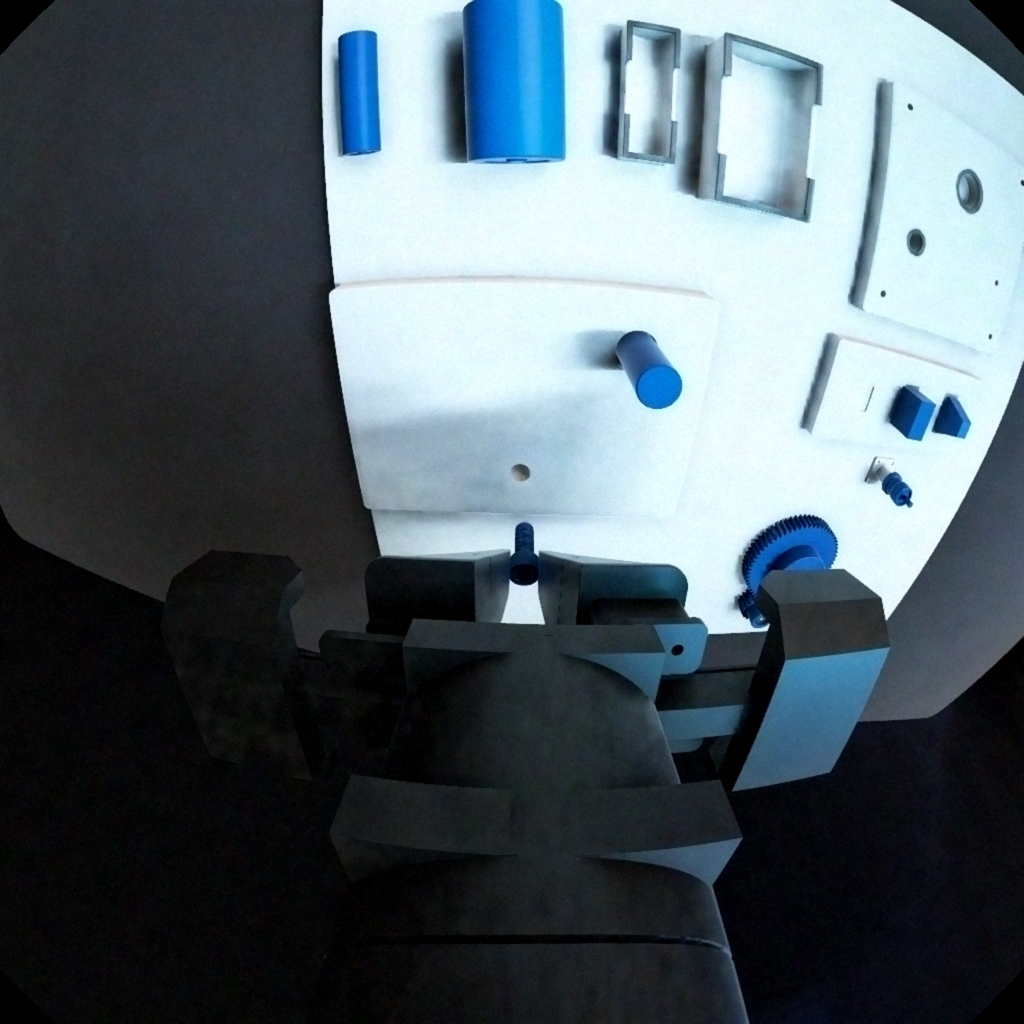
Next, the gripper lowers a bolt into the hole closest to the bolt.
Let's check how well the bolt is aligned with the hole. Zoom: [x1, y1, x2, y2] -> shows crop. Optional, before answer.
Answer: [430, 430, 600, 600]
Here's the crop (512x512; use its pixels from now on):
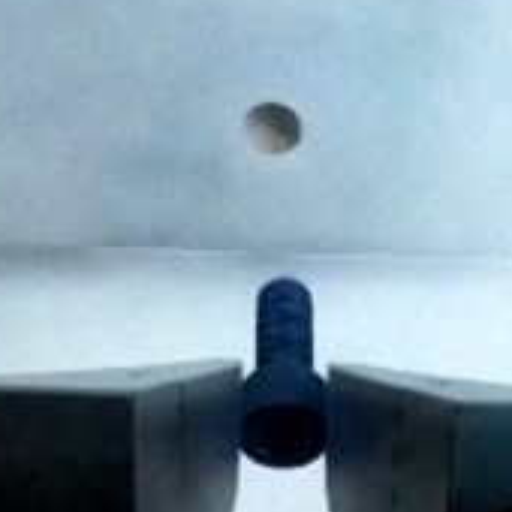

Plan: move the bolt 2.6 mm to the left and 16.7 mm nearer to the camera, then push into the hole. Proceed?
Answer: Yes. It's already straight, so go ahead.
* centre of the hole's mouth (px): (270, 130)
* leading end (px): (284, 299)
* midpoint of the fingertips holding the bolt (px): (292, 389)
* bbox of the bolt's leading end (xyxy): [256, 277, 312, 320]
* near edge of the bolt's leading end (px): (285, 277)
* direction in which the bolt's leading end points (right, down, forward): [0.03, -0.61, 0.80]
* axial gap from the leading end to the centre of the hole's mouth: 18.4 mm
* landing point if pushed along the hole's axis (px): (285, 221)
